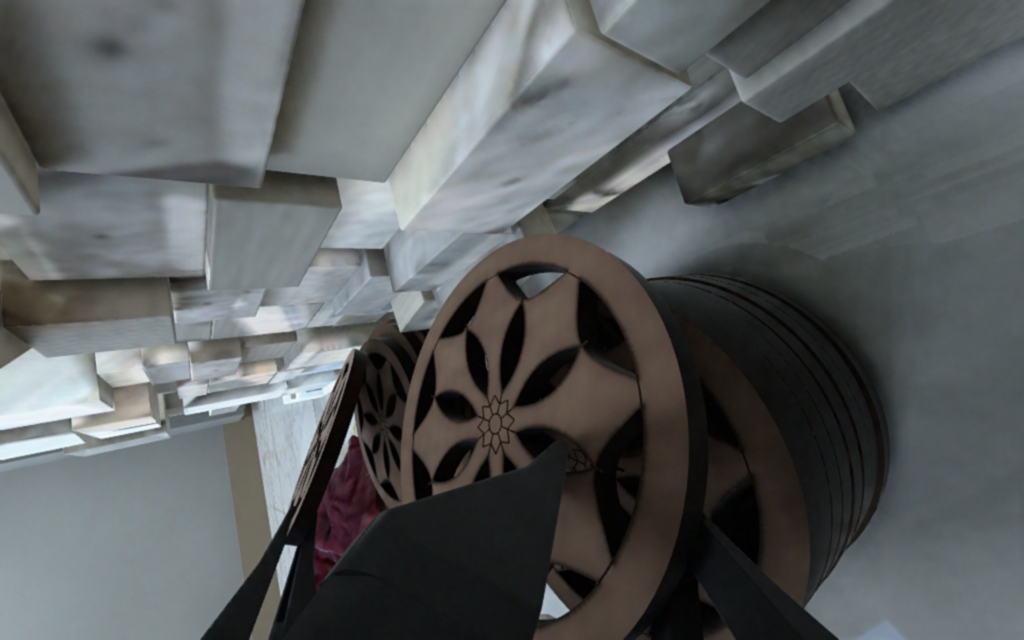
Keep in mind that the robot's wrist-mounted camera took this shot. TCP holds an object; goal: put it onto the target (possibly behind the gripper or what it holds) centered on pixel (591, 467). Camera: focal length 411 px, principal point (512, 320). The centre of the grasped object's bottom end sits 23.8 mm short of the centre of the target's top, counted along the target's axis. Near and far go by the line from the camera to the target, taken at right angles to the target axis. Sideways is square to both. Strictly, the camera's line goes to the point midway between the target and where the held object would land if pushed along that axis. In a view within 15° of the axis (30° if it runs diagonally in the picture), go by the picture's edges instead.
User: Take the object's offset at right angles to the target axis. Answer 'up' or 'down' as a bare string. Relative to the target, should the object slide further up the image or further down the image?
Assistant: down
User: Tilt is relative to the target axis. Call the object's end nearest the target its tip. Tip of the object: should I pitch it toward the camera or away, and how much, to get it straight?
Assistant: Toward, 9°
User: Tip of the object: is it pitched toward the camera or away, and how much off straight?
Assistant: Away, 9°
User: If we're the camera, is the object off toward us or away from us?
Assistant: away from us
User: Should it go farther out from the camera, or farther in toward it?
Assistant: Farther in toward the camera, 2.2 mm.
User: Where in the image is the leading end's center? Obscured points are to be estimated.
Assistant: (516, 425)
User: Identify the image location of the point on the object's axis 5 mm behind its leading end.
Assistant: (505, 424)
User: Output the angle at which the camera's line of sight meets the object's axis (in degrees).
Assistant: 48
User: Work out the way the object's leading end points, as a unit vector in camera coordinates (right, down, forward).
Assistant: [0.75, 0.23, 0.62]
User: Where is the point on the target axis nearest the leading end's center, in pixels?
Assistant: (545, 490)
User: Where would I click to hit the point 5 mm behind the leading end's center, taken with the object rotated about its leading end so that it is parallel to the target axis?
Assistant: (505, 429)
